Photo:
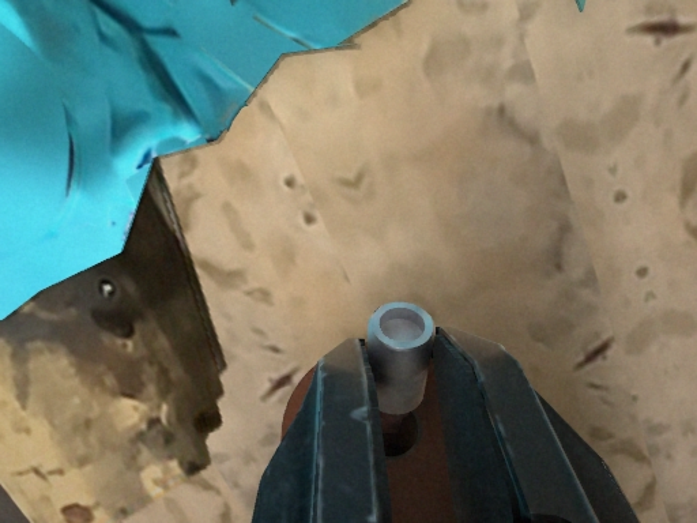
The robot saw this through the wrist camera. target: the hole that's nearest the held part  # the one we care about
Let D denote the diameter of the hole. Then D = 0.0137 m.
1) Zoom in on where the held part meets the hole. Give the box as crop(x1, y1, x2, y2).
crop(220, 213, 530, 523)
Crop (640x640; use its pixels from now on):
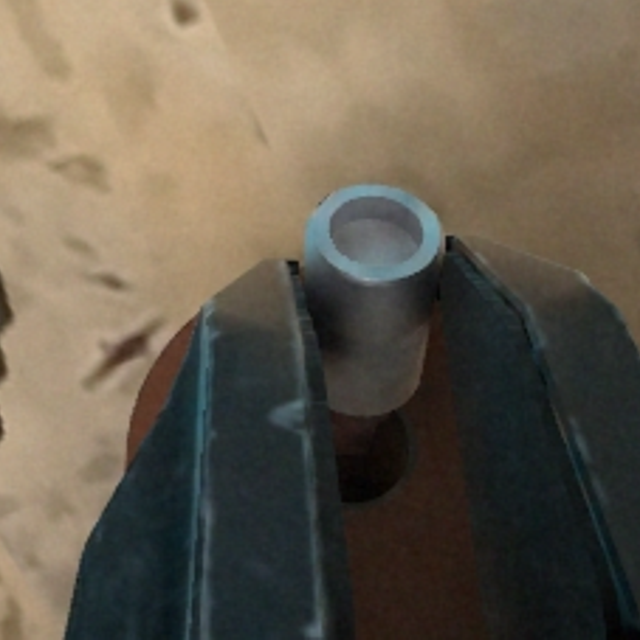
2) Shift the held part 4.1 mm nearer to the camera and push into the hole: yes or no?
No. That move goes the wrong way. Swing the held part's back end 5° nearer to the camera, pivoting on its leading end. Shift the held part 4.1 mm further from the camera. Then guide it straight in.
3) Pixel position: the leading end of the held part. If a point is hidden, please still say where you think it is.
x=348, y=452
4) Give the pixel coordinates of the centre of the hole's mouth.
x=348, y=444
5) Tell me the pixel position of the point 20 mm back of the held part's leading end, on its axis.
x=362, y=337
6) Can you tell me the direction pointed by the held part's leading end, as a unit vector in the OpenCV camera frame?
[-0.02, 0.74, 0.67]
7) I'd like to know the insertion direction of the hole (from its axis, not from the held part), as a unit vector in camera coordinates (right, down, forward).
[0.00, 0.69, 0.72]
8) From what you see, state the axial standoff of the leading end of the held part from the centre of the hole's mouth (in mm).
6.3 mm
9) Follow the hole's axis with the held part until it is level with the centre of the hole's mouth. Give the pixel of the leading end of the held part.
x=345, y=479
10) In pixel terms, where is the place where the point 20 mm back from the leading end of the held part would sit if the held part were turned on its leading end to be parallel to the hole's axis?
x=358, y=351
